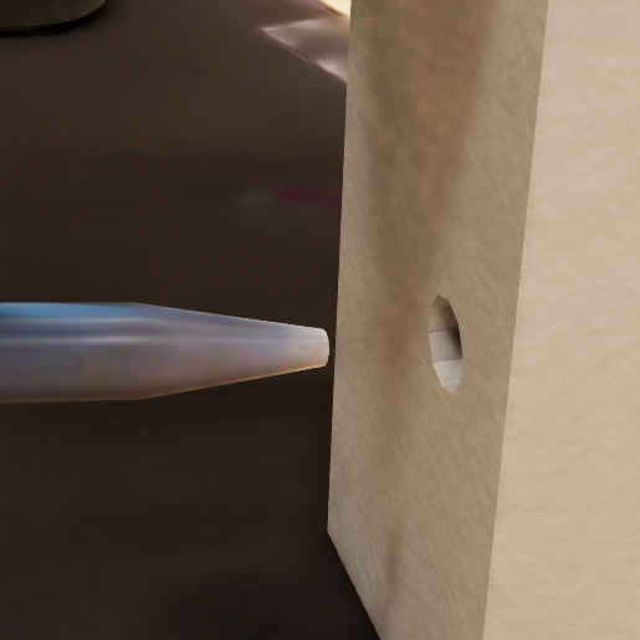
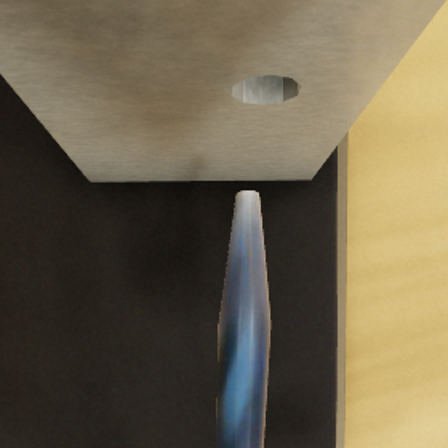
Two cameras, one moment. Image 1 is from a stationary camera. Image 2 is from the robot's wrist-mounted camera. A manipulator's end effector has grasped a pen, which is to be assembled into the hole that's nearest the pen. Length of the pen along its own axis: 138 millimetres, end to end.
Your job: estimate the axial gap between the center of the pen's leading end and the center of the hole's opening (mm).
12.8 mm
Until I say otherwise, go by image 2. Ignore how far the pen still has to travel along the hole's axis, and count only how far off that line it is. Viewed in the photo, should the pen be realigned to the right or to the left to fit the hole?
Right
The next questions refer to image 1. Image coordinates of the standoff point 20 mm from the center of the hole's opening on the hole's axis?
(264, 366)
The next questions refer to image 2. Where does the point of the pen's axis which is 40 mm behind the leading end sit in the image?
(244, 438)
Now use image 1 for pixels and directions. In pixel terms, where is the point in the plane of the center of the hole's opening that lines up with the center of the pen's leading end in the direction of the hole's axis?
(436, 333)
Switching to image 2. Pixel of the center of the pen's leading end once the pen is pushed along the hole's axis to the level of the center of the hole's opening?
(247, 91)
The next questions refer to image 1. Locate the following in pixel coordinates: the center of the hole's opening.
(445, 343)
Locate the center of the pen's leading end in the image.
(323, 347)
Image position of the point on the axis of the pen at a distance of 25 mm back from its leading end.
(83, 353)
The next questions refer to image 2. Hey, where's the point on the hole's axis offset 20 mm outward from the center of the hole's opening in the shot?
(264, 245)
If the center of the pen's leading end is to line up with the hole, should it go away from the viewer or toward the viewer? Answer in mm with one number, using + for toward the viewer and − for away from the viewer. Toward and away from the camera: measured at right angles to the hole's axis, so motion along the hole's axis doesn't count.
0.1
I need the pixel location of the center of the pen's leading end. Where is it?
(247, 194)
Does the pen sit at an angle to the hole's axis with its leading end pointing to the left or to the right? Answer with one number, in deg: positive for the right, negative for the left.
1
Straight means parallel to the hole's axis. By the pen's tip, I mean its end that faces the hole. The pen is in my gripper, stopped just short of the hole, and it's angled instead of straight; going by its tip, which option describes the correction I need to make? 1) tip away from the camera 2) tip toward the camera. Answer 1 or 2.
2
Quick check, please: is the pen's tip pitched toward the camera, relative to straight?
No
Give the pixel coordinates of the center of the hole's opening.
(266, 90)
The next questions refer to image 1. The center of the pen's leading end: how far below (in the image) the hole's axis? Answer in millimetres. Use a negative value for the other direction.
-1.3
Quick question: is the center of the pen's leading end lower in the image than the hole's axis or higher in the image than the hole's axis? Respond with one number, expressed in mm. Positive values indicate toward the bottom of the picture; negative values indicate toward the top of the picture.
-1.3
